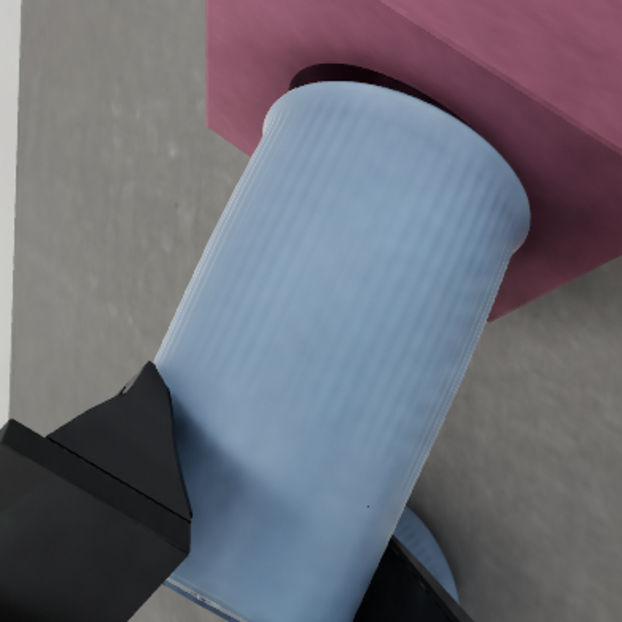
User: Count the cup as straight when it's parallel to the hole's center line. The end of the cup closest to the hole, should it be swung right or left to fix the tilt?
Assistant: It should be swung right.
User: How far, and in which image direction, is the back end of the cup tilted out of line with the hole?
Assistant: 8° to the right
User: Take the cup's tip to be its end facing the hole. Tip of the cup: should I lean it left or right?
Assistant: Right.
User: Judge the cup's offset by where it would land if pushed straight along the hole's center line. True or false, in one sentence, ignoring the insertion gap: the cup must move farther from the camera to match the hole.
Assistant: True, it must move farther from the camera.
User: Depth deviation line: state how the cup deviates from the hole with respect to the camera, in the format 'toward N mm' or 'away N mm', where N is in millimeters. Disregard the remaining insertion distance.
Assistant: toward 5.5 mm
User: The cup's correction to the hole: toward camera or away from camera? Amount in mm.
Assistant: Away from camera, 5.5 mm.
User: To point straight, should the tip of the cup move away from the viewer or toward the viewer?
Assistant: toward
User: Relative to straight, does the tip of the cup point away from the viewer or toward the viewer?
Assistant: away
